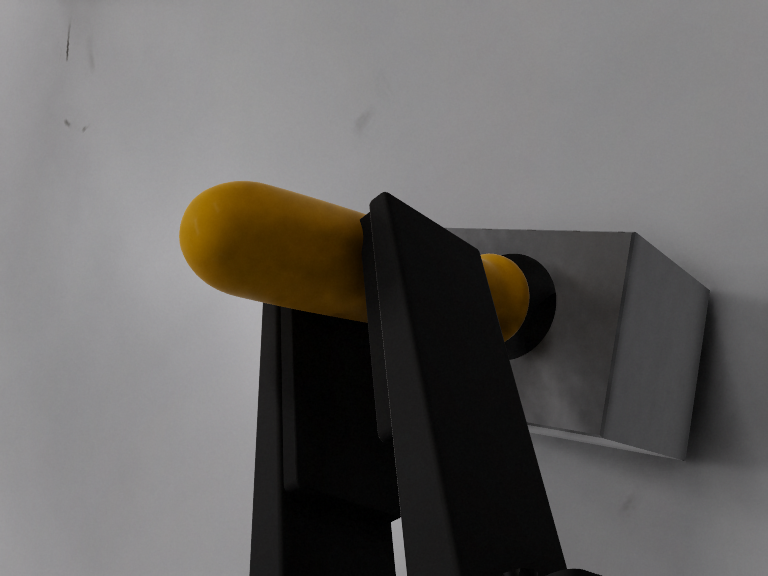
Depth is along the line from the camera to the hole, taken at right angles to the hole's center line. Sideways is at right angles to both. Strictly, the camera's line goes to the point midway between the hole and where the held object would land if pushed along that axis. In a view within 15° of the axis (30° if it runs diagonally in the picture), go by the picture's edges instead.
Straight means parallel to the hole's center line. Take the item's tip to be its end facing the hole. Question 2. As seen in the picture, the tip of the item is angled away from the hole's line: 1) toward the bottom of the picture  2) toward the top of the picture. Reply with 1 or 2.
2
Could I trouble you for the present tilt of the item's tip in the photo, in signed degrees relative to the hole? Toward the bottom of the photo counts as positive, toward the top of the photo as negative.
-6°
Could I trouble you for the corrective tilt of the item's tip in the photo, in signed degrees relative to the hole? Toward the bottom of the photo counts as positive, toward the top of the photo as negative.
+6°
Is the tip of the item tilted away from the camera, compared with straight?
No
